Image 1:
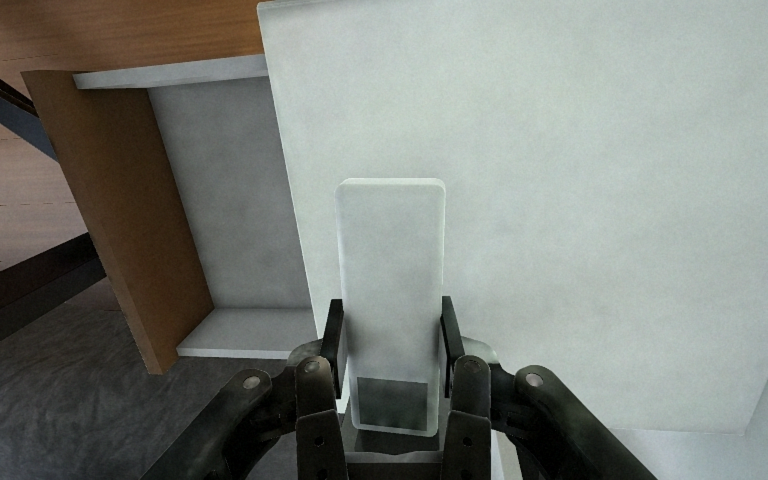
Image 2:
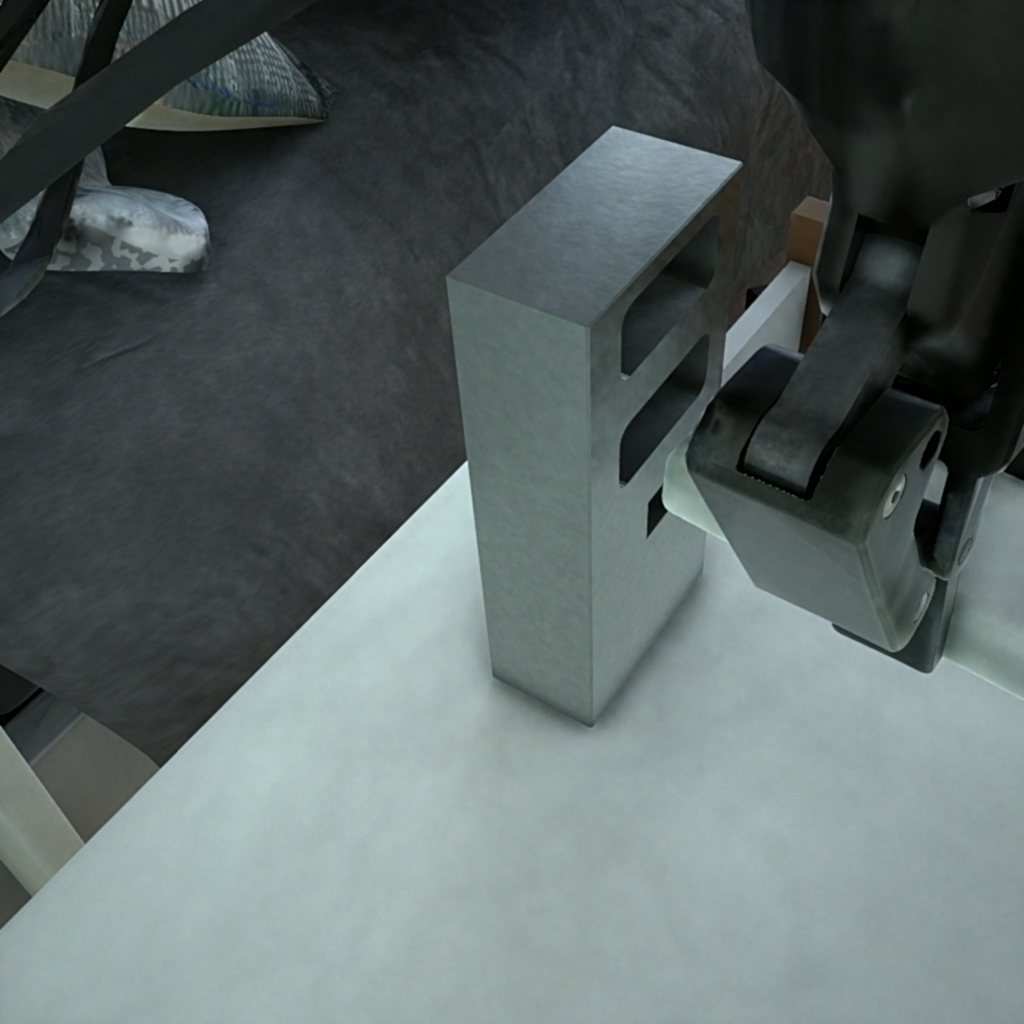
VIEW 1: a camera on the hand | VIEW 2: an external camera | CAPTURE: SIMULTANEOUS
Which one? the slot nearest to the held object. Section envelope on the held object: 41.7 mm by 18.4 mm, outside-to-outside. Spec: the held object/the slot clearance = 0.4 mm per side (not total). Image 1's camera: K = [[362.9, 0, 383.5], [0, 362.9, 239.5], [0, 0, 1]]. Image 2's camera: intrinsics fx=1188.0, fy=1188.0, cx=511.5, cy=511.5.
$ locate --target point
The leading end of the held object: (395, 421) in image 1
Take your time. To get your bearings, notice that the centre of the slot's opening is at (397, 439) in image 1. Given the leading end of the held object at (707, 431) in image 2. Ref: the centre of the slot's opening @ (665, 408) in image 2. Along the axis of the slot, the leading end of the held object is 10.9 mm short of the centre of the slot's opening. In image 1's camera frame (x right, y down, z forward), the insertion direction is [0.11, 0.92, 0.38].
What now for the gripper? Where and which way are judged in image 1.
Swing the held object's tail end 4.7 degrees left, pivoting on its leading end. Move the held object 1.7 mm towards the camera. Then slide it straight in.
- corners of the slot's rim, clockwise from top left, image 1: (360, 422), (439, 425), (439, 459), (352, 455)
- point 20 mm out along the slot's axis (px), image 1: (393, 410)
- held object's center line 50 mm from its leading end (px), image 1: (393, 337)
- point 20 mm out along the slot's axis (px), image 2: (744, 439)
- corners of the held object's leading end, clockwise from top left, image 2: (756, 358), (746, 409), (656, 506), (662, 455)
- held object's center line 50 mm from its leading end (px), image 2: (910, 530)
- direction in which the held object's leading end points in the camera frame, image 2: [-0.79, -0.45, 0.42]
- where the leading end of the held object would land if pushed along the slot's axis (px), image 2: (665, 414)
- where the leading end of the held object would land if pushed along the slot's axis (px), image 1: (397, 436)

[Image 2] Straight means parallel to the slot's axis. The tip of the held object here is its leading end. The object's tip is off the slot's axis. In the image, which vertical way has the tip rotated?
Up
